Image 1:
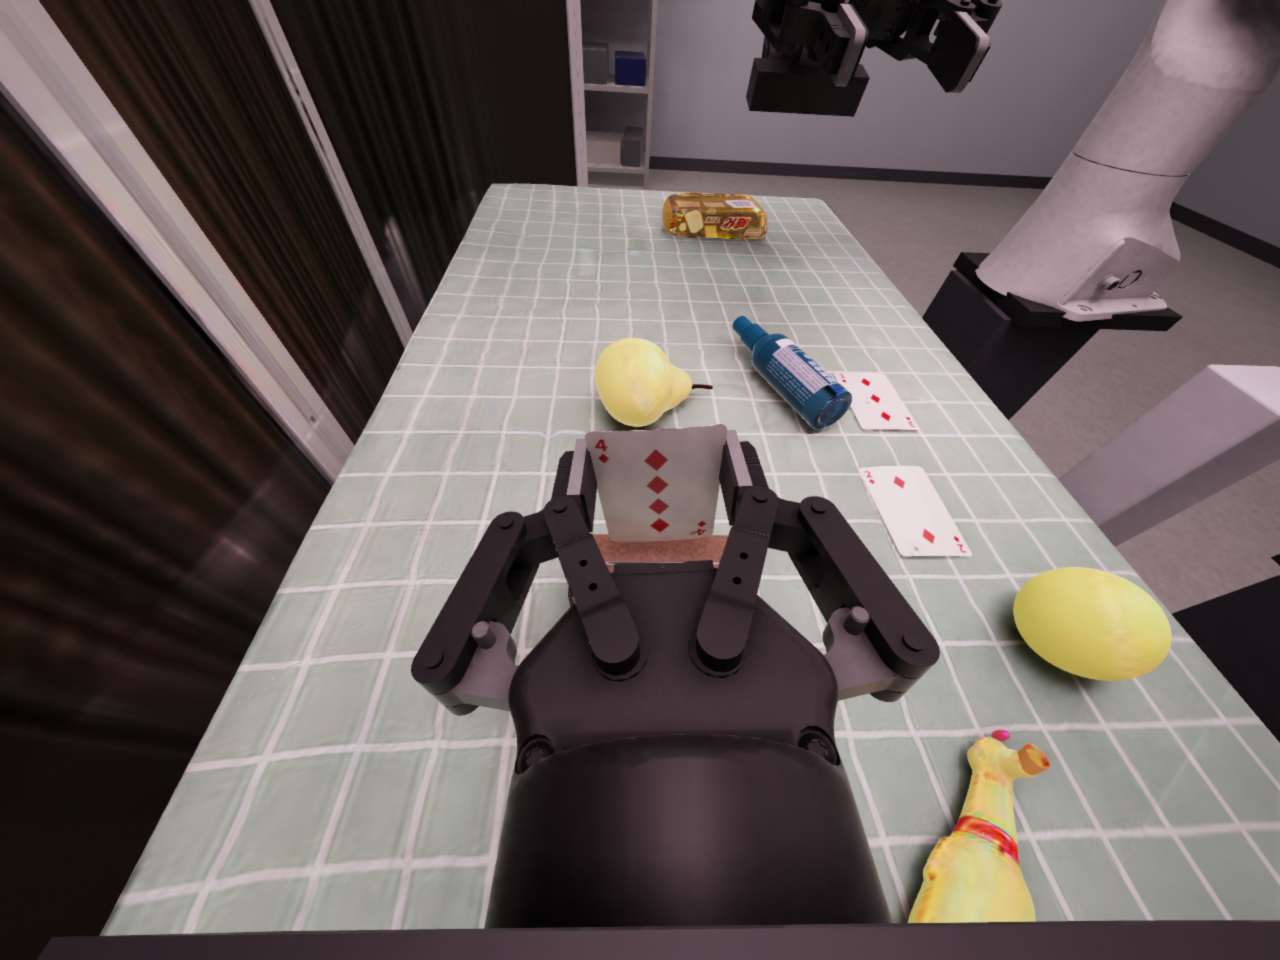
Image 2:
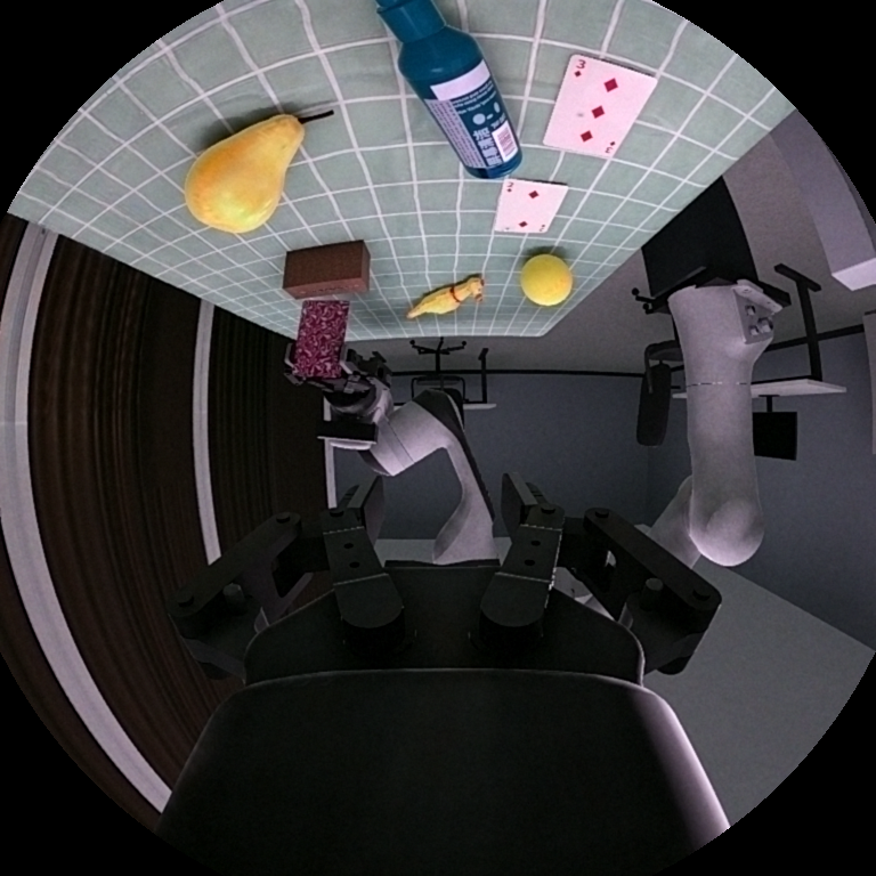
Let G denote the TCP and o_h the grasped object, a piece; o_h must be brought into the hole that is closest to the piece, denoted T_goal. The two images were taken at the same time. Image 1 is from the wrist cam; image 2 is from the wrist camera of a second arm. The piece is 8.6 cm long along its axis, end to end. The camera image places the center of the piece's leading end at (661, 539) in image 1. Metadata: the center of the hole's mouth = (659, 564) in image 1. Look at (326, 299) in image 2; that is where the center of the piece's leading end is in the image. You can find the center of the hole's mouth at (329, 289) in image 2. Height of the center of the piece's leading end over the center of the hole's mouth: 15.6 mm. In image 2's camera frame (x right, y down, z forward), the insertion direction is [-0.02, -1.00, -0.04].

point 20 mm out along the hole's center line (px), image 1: (662, 547)
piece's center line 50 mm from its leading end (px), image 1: (658, 485)
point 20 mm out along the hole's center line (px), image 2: (328, 305)
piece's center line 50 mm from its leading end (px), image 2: (319, 343)
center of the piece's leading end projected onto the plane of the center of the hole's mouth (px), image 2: (327, 286)
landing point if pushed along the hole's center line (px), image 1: (658, 553)
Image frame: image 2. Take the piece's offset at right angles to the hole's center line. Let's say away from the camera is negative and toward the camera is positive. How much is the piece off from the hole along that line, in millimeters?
+7 mm
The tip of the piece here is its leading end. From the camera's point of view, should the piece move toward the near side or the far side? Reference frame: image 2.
Toward the far side.
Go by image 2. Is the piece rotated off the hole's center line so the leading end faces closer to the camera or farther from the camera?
closer
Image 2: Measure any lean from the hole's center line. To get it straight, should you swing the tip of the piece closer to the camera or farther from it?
farther
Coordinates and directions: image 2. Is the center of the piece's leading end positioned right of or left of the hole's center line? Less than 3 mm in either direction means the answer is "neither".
neither
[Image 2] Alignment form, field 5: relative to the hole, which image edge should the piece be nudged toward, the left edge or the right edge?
Right edge
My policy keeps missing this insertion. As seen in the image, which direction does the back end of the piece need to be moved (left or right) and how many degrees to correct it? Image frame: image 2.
Right, 6 degrees
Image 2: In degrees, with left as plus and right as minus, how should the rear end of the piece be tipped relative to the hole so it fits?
-6°
